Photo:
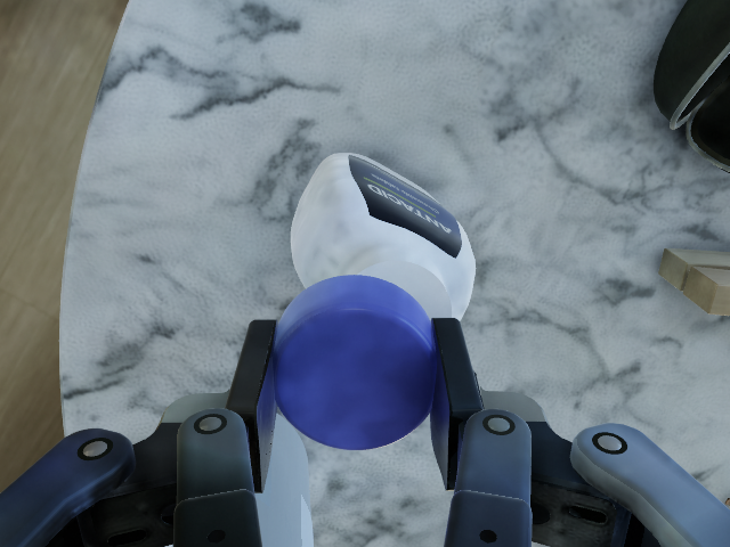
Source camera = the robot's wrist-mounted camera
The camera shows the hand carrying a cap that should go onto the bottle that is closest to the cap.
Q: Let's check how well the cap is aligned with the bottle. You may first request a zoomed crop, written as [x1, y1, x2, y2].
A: [170, 150, 520, 500]
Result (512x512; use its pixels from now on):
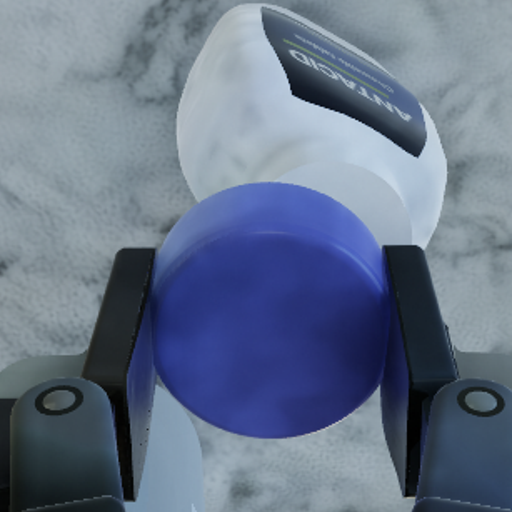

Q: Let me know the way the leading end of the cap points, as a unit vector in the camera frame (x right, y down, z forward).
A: [-0.01, -0.40, 0.92]

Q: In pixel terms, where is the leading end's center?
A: (271, 289)

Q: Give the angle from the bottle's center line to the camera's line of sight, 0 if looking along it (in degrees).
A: 24

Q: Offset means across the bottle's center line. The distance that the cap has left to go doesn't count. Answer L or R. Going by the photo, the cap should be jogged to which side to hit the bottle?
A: R

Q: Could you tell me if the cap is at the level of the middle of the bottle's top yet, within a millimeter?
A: No

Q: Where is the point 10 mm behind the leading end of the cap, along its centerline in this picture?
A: (271, 321)

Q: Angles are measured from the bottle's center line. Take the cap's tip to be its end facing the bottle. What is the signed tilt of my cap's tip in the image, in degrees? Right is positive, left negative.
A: 2°

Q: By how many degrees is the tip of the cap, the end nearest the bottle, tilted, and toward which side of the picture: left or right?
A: 2° to the right

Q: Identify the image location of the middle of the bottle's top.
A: (328, 242)

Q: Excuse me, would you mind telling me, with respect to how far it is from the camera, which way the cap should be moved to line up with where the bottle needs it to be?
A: Farther from the camera
